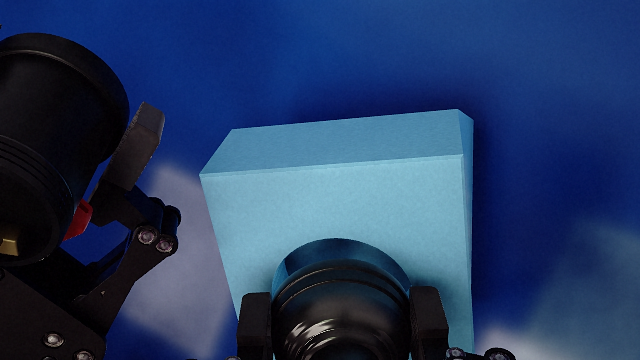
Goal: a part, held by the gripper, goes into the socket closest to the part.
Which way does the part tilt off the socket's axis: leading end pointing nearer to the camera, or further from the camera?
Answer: further

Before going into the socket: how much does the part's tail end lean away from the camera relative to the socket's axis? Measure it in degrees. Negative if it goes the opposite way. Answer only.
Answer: -2

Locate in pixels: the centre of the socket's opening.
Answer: [341, 298]

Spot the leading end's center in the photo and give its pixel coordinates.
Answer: [339, 316]

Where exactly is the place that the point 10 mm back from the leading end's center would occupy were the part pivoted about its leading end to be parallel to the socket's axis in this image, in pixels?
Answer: [335, 339]

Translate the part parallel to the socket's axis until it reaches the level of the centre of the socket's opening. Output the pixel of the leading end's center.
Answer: [342, 299]

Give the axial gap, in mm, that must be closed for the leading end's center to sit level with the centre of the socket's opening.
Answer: 7.8 mm

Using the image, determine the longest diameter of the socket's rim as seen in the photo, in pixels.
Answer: 143

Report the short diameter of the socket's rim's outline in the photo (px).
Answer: 113
